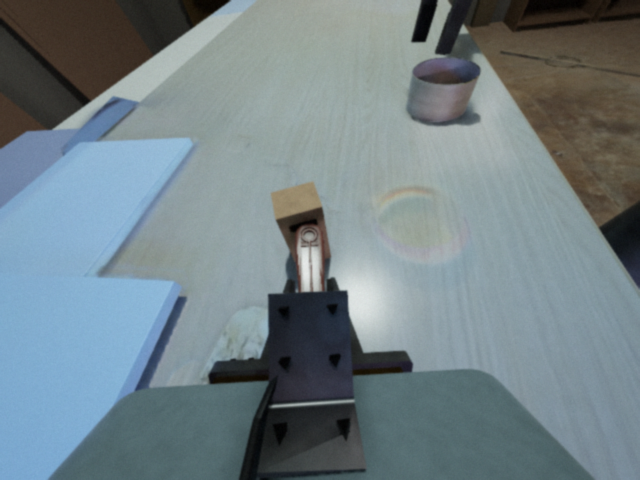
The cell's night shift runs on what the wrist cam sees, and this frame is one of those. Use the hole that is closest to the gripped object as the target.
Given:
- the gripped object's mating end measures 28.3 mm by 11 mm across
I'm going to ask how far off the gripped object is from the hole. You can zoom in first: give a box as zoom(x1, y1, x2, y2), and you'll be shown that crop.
zoom(230, 190, 350, 310)
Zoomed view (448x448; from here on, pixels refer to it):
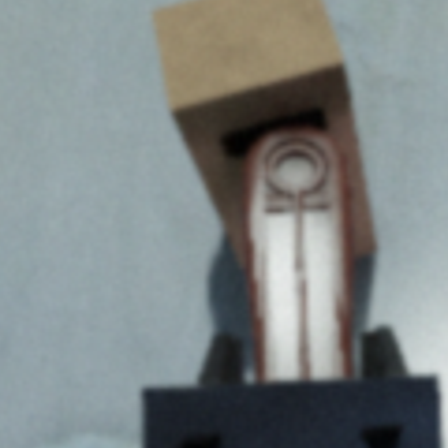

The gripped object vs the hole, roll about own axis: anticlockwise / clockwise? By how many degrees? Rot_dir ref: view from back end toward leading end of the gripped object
clockwise, 7.5°

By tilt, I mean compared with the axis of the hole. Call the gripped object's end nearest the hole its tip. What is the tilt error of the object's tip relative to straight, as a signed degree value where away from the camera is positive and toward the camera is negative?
-4.5°

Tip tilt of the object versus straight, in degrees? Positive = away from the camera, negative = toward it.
-4.5°

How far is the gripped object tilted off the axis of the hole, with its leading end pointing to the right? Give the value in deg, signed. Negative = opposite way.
11.4

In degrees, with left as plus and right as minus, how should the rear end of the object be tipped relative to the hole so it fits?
-11.4°

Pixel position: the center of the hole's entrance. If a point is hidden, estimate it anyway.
[274, 134]

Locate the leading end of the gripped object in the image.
[294, 132]

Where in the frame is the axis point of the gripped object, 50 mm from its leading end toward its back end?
[301, 302]

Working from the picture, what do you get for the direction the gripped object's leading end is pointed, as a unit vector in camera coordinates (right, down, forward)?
[-0.06, -0.86, 0.50]

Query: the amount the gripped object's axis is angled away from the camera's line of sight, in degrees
55.9°

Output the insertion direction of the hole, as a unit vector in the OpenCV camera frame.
[-0.24, -0.78, 0.57]

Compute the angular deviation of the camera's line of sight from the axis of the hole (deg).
50.5°

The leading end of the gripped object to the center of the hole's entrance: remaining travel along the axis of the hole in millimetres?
1 mm

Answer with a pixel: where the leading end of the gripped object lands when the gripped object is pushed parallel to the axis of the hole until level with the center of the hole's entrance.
[293, 129]
